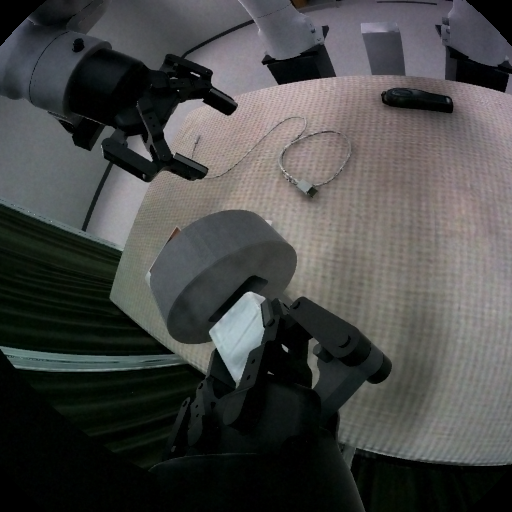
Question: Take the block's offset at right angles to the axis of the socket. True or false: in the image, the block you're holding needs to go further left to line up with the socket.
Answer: False
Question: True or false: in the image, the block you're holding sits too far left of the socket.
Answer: True
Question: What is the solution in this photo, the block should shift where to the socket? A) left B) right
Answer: B
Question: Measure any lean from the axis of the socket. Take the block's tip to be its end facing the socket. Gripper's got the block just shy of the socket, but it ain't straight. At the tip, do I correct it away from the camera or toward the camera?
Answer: Toward
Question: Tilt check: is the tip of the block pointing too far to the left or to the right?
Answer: right
